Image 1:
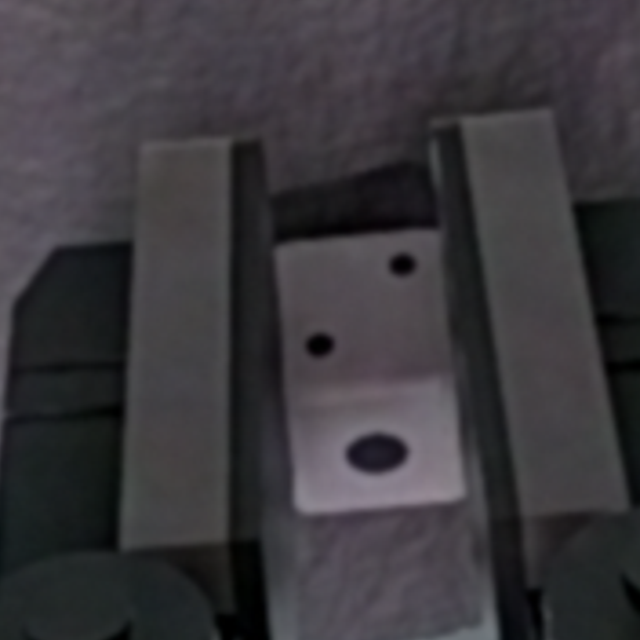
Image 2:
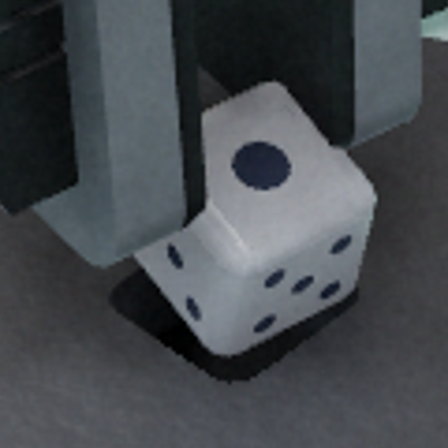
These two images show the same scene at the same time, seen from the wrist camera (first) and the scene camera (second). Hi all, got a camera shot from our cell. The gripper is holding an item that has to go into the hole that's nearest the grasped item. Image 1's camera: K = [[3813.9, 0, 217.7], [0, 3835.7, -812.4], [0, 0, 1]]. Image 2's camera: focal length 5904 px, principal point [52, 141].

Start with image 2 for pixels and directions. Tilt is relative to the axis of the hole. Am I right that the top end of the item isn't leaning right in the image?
No
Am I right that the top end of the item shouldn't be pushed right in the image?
Yes
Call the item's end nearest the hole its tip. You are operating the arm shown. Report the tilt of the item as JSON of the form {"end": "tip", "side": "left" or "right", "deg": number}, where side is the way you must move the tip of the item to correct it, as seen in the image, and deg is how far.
{"end": "tip", "side": "right", "deg": 8.3}
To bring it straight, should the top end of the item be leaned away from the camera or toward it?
Lean it 12.9 degrees away from the camera.
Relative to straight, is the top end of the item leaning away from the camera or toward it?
It leans 12.9 degrees toward the camera.
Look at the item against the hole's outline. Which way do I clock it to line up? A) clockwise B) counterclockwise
B
